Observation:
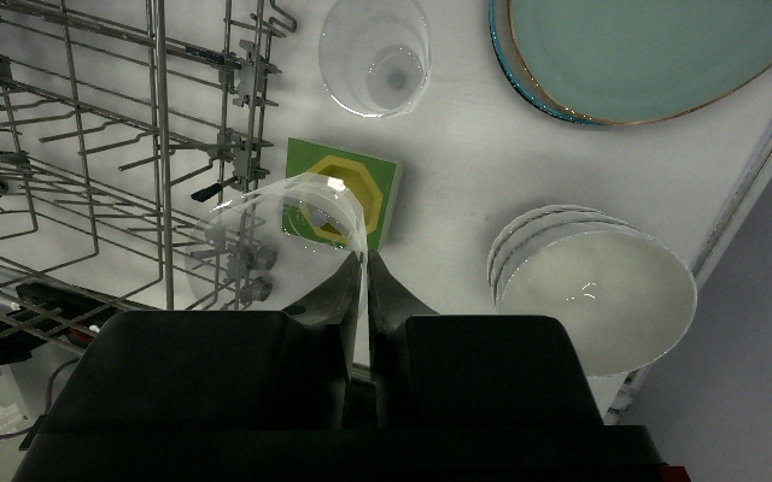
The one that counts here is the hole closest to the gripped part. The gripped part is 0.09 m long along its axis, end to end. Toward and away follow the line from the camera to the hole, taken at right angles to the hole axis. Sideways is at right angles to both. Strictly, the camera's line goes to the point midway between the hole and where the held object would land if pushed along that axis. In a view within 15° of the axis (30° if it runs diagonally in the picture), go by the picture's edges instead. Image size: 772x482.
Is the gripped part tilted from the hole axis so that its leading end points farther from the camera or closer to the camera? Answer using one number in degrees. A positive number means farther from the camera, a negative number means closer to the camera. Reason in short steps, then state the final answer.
Leading end at [319, 215]
50 mm back along its center line: [302, 244]
If it were straight, that would be at [282, 235]
The difference has a component of 10.6 px closer to the camera
At about 1.44 px/mm, that's 10.6 / 1.44 = 7.4 mm
Its rear end leans asin(7.4 / 50) = 9° that way, so its leading end points farther from the camera
=> 9

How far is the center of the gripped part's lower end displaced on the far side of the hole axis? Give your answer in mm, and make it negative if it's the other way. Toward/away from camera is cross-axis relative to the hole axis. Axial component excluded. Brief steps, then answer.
Leading end at [319, 215], hole at [339, 202]
Gap along the axis ≈ 71.6 mm
Pushed straight in, it lands at [351, 198]
Its miss has a component of 12.6 px closer to the camera
Scale that way ≈ 0.93 px/mm
Offset = 12.6 / 0.93 = 13.5 mm
=> -13.5

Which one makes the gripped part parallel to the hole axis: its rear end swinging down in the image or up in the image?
up

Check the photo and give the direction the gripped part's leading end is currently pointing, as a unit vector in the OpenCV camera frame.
[-0.01, -0.43, 0.90]
